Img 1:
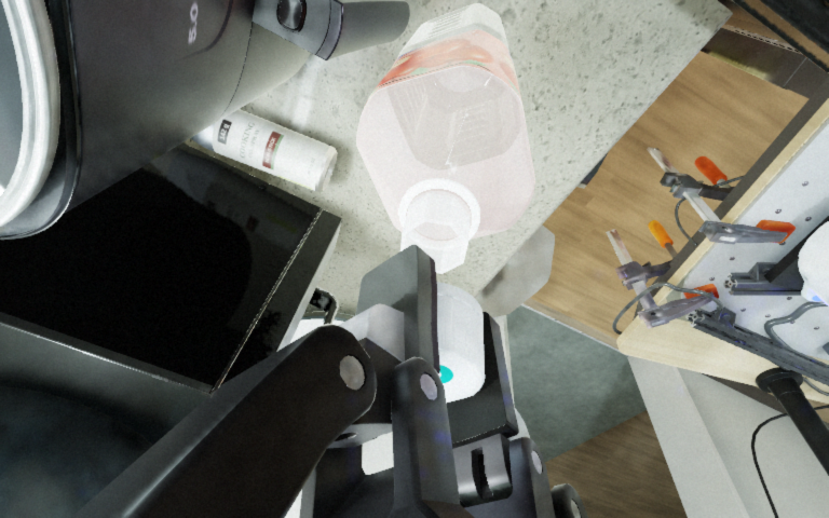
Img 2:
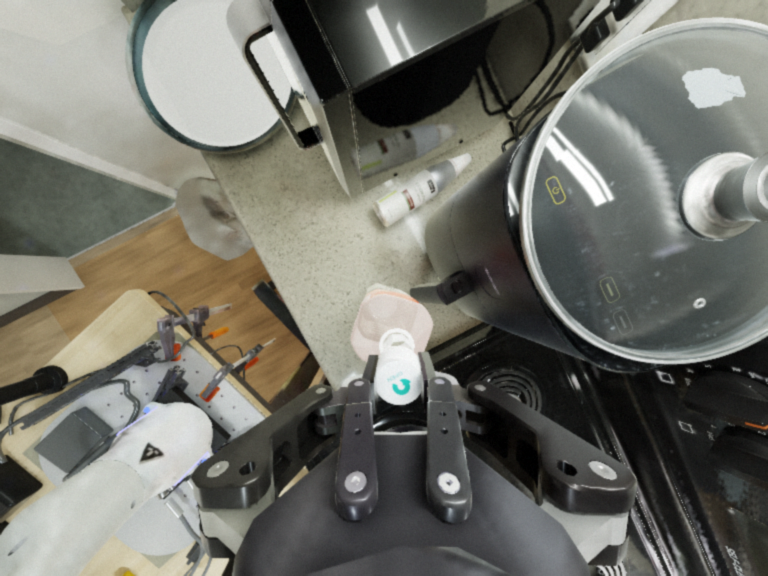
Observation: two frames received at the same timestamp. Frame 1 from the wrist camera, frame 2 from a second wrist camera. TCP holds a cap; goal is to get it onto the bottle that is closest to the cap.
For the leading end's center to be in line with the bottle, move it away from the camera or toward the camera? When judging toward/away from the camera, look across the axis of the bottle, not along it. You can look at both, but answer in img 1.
toward
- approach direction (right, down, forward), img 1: [0.13, -0.63, 0.77]
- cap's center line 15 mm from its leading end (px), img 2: (398, 376)
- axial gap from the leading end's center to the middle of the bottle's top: 29.0 mm
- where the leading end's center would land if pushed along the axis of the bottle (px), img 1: (438, 256)
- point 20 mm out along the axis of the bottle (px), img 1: (427, 286)
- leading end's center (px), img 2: (398, 367)
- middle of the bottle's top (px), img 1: (433, 247)
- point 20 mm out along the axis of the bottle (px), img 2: (402, 363)
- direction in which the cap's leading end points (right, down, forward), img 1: [0.10, -0.70, 0.71]
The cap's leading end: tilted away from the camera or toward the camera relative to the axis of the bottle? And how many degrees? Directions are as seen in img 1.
5° toward
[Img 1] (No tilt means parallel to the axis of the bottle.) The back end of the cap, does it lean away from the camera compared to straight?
Yes
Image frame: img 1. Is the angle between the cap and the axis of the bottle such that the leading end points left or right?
left
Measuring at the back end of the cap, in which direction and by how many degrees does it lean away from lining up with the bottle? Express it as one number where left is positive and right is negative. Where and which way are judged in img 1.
-2°
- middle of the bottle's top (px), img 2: (399, 353)
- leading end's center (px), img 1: (430, 315)
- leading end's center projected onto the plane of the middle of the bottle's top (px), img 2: (394, 352)
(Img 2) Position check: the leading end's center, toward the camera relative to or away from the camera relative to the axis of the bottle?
toward
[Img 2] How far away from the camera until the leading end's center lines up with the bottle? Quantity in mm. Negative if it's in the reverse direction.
1.7
